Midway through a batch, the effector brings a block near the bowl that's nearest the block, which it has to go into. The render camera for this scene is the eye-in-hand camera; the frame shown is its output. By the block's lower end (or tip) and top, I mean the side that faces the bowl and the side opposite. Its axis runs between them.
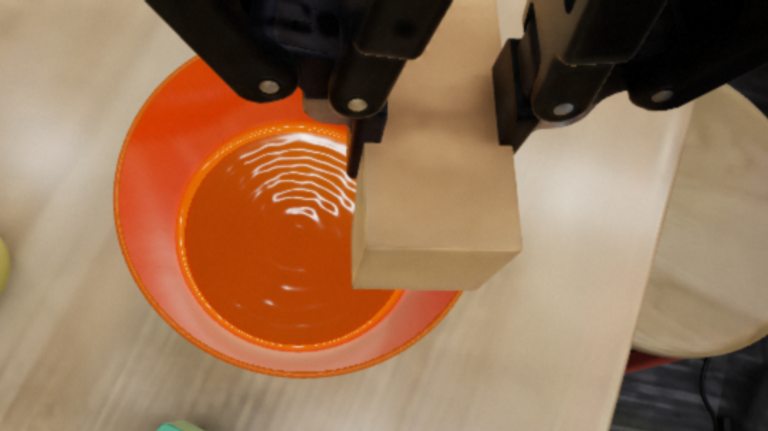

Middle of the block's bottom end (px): (409,175)
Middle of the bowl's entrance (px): (305,188)
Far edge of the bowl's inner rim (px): (360,43)
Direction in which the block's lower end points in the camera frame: [-0.04, 0.30, 0.95]
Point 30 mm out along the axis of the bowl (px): (311,146)
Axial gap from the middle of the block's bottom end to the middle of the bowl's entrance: 5.8 mm

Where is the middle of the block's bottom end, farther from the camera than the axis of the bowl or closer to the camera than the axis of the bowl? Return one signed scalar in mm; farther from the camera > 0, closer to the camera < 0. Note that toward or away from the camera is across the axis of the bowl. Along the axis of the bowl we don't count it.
13.6

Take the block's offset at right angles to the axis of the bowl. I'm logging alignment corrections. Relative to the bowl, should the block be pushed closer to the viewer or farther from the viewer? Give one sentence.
It should be pushed closer to the viewer.

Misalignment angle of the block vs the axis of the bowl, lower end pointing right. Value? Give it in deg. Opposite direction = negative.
3

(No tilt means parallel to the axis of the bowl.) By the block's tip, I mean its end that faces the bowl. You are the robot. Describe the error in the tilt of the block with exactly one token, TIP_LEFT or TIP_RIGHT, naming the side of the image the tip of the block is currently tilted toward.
TIP_RIGHT

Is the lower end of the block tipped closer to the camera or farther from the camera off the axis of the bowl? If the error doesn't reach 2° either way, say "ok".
ok

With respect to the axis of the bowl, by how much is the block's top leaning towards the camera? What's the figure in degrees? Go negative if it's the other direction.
-1
